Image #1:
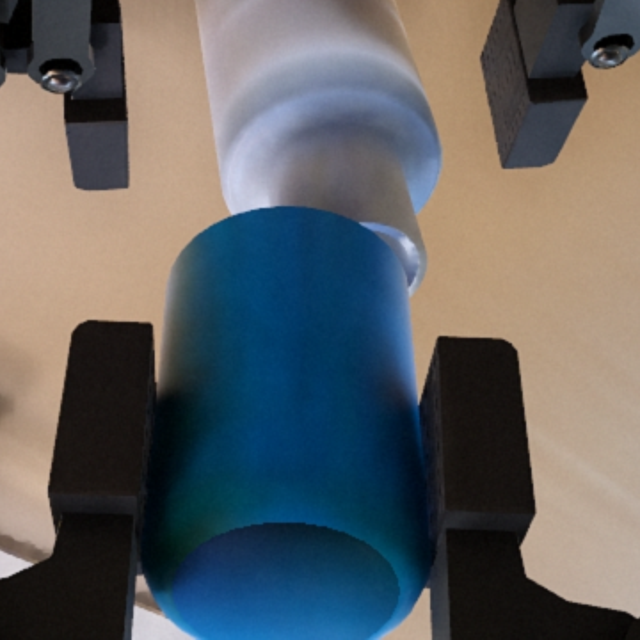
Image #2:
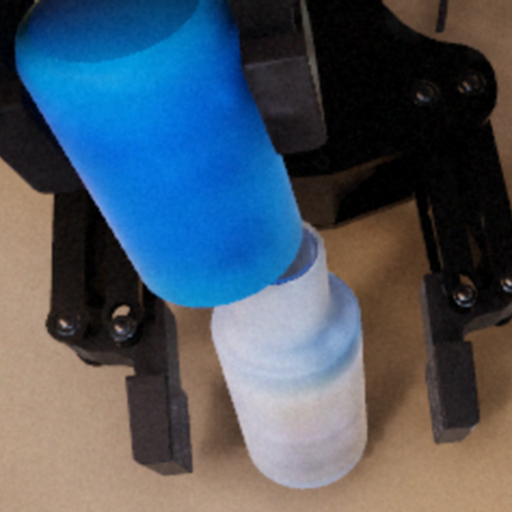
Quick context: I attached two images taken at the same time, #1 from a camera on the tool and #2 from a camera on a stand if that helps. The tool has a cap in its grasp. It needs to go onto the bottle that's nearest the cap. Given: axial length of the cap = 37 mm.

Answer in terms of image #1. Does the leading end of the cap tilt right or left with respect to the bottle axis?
right

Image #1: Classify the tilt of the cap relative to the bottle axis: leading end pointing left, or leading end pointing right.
right

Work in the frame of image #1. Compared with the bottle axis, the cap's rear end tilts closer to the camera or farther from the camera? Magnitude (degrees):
closer, 2°

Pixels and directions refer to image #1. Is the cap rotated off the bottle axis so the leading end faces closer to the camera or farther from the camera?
farther

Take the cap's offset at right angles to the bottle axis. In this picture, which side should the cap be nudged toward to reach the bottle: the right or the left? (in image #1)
It should be nudged toward the right.

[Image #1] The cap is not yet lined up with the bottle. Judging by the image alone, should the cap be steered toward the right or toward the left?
Toward the right

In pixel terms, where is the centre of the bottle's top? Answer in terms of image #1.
(355, 270)

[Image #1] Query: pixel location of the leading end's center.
(287, 298)

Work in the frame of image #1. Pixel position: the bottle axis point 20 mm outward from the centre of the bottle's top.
(387, 408)

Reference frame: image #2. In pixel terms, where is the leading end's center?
(219, 241)

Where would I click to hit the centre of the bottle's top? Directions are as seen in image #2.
(274, 251)

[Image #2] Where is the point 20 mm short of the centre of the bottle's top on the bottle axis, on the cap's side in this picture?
(255, 148)

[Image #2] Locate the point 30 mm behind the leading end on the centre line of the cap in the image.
(141, 66)

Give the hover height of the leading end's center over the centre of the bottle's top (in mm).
3.4 mm

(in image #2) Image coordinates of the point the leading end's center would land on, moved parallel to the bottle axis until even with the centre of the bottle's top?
(223, 256)

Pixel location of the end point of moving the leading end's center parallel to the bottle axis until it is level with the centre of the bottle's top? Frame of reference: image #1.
(283, 276)
